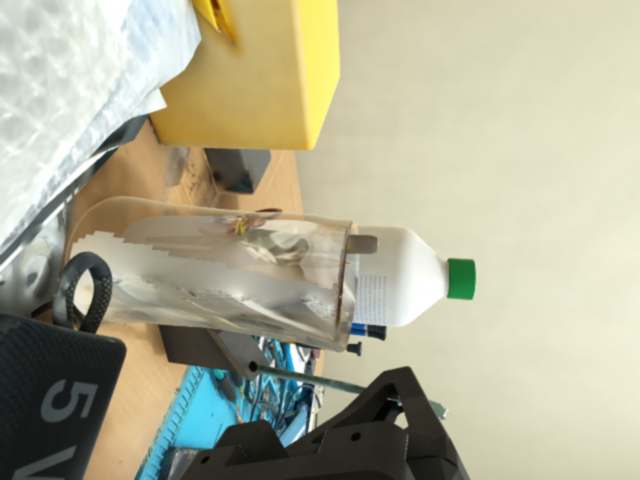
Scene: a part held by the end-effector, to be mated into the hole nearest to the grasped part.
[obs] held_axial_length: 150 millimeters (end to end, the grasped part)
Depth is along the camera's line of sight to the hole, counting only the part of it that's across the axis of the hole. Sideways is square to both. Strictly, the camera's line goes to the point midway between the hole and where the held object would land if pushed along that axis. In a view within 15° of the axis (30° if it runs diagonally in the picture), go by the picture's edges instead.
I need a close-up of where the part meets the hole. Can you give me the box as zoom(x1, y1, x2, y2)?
zoom(210, 340, 310, 440)
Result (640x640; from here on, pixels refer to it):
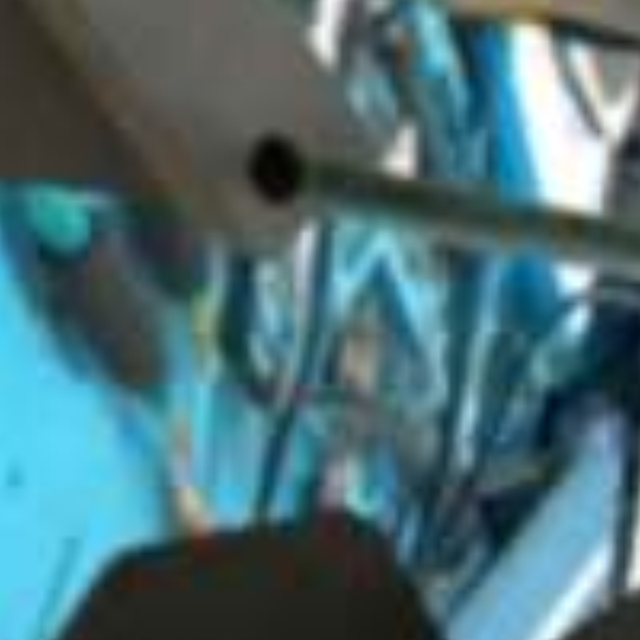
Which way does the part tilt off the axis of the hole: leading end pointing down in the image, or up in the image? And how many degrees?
down, 9°
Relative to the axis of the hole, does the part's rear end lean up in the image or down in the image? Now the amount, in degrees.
up, 9°
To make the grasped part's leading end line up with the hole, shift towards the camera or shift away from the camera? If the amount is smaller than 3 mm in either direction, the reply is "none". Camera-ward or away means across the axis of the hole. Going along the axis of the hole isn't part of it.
towards
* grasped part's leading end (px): (317, 184)
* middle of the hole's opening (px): (276, 169)
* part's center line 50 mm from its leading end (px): (589, 250)
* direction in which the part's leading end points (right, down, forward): [-0.62, 0.13, 0.78]
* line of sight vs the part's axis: 31°
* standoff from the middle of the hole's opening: 1.6 mm
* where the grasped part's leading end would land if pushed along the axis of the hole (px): (310, 180)
